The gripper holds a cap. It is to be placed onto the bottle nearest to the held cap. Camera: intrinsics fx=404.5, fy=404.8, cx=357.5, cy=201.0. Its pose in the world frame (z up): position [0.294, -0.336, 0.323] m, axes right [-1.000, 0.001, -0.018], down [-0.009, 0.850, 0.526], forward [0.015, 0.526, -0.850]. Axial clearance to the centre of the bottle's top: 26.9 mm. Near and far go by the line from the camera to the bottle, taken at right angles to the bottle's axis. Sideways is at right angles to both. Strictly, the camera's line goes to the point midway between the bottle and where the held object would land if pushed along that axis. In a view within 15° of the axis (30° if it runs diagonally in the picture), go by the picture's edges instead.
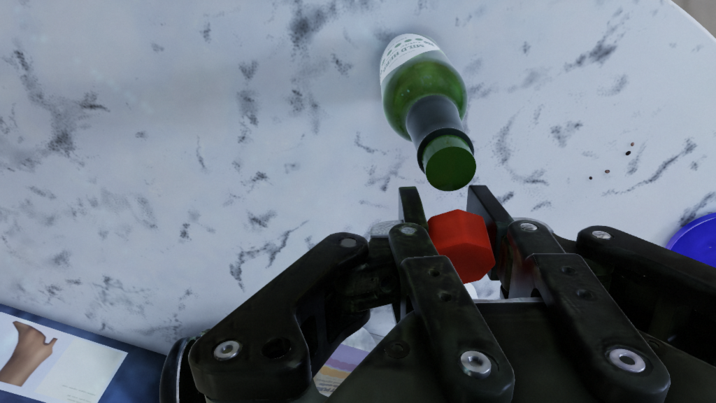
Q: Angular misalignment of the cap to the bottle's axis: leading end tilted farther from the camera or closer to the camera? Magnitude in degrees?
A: 10.2° closer

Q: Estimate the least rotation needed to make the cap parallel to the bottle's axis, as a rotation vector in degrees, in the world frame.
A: [11, 1, 0]

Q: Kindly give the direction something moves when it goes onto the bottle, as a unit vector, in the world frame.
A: [0.00, 0.00, -1.00]

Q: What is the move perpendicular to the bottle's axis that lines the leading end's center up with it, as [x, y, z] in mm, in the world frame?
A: [-2.6, -11.9, 0.0]

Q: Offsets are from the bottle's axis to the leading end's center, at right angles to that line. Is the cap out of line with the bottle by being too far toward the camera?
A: No

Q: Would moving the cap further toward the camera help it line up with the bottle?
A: Yes

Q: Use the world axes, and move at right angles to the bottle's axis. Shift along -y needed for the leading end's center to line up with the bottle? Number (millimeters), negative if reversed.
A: 12
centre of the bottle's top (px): [450, 169]
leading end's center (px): [452, 233]
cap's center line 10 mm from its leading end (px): [457, 255]
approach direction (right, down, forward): [0.02, -0.53, 0.85]
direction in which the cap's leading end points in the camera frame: [0.00, -0.67, 0.74]
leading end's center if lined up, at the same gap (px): [464, 205]
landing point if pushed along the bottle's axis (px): [441, 195]
